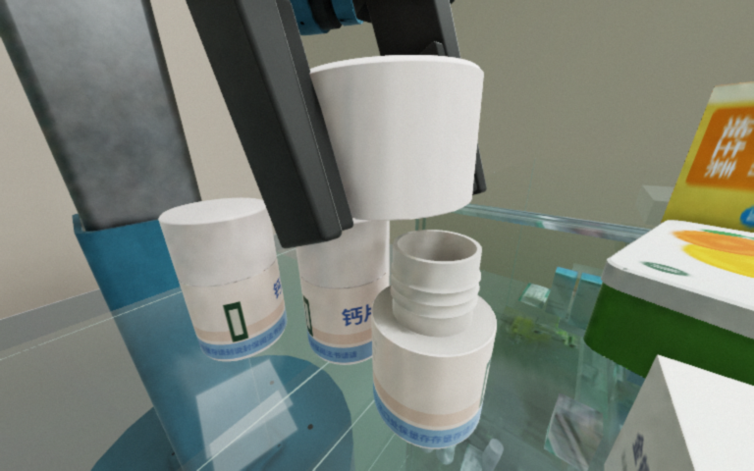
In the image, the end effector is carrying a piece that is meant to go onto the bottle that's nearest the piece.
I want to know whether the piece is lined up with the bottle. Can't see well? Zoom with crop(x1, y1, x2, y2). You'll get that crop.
crop(240, 60, 530, 350)
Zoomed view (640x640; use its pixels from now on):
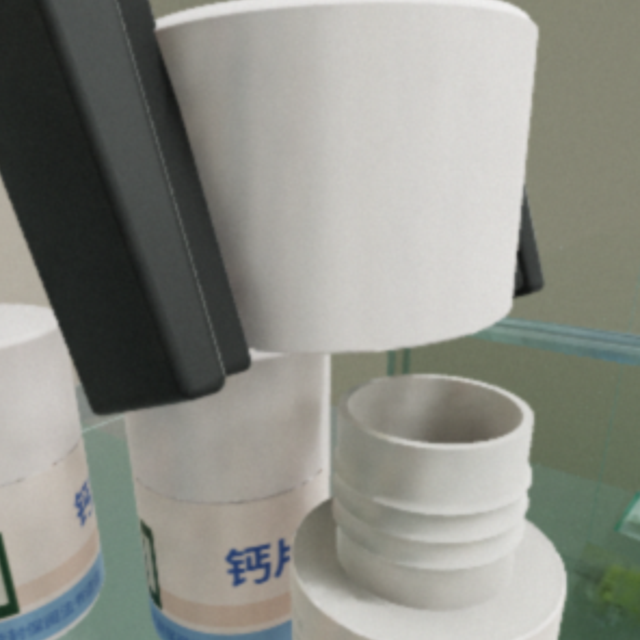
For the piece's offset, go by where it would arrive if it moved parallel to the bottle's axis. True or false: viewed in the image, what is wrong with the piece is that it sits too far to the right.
False
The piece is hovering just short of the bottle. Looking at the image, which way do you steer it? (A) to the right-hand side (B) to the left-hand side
A
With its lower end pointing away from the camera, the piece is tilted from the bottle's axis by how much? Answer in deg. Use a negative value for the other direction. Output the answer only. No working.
1
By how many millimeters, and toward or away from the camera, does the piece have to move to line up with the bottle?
7.6 mm away from the camera.
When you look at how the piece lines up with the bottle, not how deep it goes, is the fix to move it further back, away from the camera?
Yes
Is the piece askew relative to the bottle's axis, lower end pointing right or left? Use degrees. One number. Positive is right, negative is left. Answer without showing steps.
1
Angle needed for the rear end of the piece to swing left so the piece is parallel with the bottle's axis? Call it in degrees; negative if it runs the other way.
-1
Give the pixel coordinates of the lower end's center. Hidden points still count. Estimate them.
(330, 301)
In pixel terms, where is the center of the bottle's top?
(432, 406)
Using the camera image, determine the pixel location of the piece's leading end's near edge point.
(307, 355)
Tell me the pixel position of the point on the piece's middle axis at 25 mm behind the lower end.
(325, 60)
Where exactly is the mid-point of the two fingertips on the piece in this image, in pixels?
(339, 340)
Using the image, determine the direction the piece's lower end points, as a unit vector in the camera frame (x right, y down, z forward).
[0.04, 0.93, 0.37]
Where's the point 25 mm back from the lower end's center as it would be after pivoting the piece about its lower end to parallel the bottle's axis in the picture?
(331, 61)
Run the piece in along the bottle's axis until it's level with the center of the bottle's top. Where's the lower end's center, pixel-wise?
(330, 424)
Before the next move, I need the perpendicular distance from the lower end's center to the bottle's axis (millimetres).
15.4 mm
